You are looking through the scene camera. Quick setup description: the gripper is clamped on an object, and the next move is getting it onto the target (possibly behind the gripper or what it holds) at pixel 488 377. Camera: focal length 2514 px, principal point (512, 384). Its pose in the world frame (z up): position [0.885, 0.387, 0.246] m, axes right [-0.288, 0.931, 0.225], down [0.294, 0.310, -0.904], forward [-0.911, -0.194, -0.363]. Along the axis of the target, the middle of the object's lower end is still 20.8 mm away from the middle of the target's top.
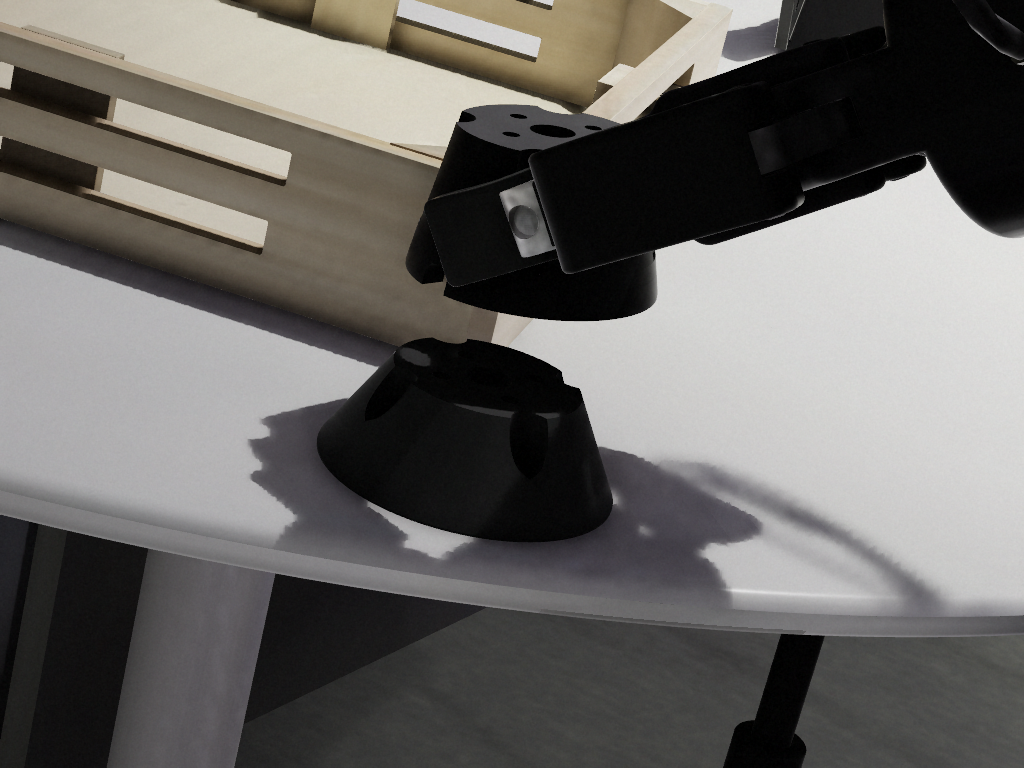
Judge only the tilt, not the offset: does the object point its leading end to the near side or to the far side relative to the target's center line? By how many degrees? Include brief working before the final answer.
If it were straight, the object would be seen about 71° from end-on
It's seen about 72° from end-on
Its rear end leans 72 - 71 = 1° to the far side, so its leading end points to the near side
Answer: near side, 1°
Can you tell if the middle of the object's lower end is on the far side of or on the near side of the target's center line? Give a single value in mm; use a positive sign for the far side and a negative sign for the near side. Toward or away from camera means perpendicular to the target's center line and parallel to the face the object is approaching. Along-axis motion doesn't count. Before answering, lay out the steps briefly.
Leading end at (531, 277), target at (488, 377)
Gap along the axis ≈ 20.8 mm
Pushed straight on, it lands at (512, 354)
Its miss has a component of 28.0 px to the far side
Scale that way ≈ 1.45 px/mm
Offset = 28.0 / 1.45 = 19.3 mm
Answer: 19.3
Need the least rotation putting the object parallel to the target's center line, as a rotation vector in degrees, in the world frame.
[-6, 0, 0]
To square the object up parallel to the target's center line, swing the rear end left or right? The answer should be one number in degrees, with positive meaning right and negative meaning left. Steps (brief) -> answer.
Leading end at (531, 277)
30 mm back along its center line: (548, 160)
If it were straight, that would be at (559, 163)
The difference has a component of 11.8 px left
At about 4.13 px/mm, that's 11.8 / 4.13 = 2.9 mm
Its rear end leans asin(2.9 / 30) = 6° that way, so its leading end points right
Answer: 6
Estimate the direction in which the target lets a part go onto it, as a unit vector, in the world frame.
[0.00, 0.00, -1.00]
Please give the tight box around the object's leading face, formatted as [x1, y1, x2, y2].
[406, 237, 657, 321]
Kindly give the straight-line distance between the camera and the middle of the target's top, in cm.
60.8 cm
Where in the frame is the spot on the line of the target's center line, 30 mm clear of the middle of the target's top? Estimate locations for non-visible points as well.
(516, 262)
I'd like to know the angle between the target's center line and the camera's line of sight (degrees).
69°
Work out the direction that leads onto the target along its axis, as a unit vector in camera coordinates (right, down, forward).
[-0.23, 0.90, 0.36]
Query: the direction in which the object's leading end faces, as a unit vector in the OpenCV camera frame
[-0.13, 0.93, 0.34]
